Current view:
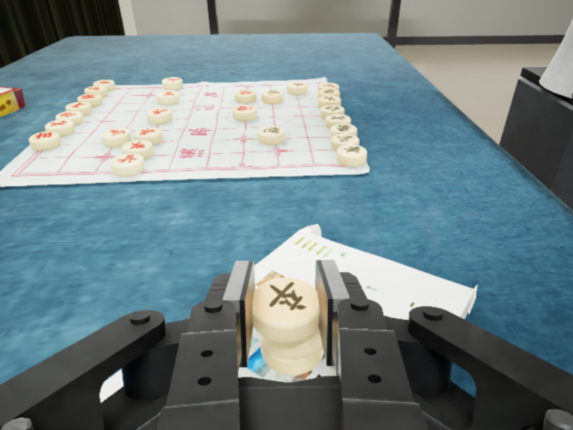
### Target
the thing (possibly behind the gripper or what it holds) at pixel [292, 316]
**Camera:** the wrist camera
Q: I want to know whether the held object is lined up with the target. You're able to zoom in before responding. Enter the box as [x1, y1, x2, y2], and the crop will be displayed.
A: [200, 260, 330, 390]
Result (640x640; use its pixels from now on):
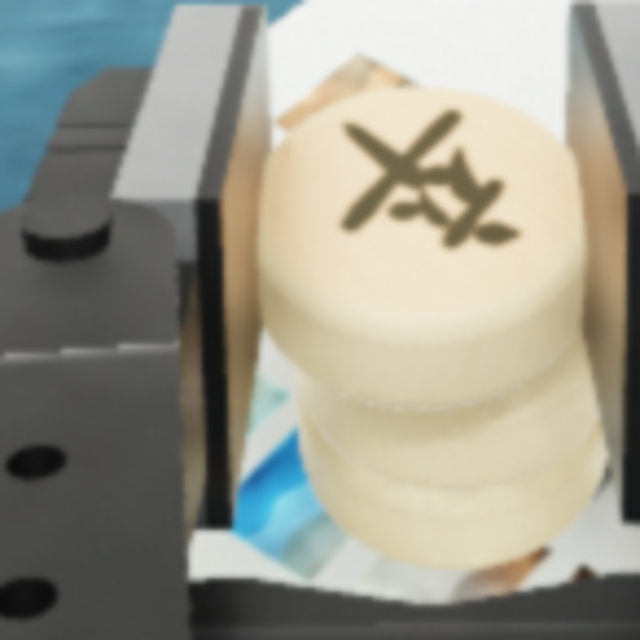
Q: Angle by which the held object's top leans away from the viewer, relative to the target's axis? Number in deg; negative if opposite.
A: 1
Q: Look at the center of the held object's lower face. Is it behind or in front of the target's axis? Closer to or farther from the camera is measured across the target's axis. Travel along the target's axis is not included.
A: In front
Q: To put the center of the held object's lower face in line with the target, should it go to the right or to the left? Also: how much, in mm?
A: 2.6 mm right
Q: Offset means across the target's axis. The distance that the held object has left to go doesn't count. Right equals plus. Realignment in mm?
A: 2.6 mm
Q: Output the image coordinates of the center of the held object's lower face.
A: [421, 287]
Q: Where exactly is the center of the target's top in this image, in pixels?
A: [454, 279]
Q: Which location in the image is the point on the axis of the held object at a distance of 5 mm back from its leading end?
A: [421, 239]
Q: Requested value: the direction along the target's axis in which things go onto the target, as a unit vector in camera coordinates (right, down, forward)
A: [0.01, 0.84, 0.55]
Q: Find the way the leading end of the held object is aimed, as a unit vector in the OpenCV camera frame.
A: [0.00, 0.85, 0.53]
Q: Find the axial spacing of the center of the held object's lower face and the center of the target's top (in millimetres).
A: 2.2
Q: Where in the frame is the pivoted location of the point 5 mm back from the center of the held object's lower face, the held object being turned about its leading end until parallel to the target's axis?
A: [420, 239]
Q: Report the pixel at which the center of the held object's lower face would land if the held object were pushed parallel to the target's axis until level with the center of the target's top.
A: [421, 308]
